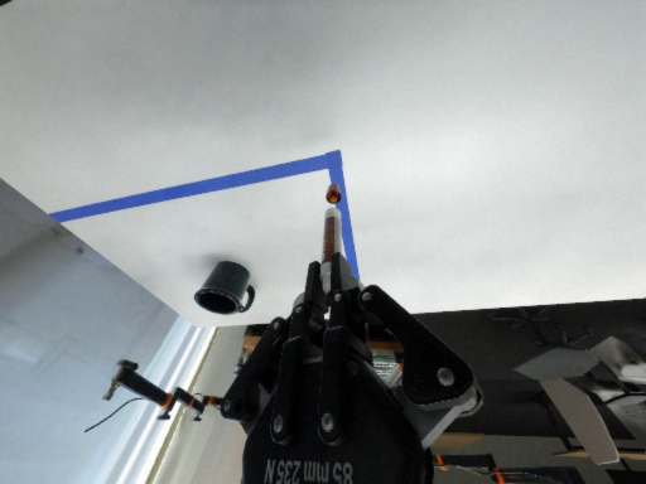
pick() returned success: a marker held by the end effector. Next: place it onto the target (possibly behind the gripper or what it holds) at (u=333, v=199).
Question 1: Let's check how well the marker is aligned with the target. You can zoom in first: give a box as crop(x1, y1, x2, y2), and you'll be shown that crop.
crop(260, 160, 390, 290)
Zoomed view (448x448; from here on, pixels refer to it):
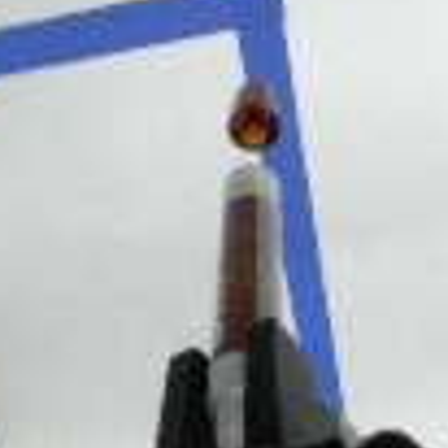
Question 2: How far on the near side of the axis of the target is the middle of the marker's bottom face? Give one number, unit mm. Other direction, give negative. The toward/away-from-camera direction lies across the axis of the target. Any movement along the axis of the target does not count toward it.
-1.9
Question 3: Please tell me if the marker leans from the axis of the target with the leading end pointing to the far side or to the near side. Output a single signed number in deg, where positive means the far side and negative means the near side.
1
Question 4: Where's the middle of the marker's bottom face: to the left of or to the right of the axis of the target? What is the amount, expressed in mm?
Left, 0.3 mm
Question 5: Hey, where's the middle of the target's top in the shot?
(253, 136)
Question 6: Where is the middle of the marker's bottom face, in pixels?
(251, 186)
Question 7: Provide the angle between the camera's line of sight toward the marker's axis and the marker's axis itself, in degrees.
33°
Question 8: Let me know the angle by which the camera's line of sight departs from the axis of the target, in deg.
30°
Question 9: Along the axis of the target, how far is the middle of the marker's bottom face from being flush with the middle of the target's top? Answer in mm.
Unclear from this far: probably 15 to 41 mm. A closer look would settle it.
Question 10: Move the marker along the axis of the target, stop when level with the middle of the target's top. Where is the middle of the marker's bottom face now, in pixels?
(252, 141)
